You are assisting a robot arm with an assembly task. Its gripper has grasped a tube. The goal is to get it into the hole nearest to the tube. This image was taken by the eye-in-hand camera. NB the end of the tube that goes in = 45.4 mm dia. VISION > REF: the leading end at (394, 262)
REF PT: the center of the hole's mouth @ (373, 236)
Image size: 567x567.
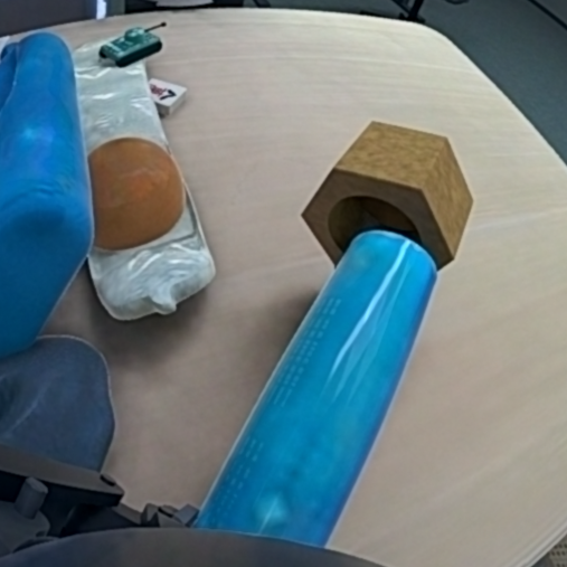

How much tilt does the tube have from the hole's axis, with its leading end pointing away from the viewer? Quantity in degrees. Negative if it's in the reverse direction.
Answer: -6
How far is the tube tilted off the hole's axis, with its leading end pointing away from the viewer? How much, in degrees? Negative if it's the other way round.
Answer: -6
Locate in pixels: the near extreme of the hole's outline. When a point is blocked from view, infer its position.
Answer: (389, 202)
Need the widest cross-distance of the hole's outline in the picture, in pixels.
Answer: 101
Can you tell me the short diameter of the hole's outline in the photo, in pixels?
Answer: 68
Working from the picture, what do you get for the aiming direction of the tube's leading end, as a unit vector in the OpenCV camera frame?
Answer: [0.40, -0.76, 0.52]
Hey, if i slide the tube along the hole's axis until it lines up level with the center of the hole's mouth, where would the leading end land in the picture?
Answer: (400, 249)
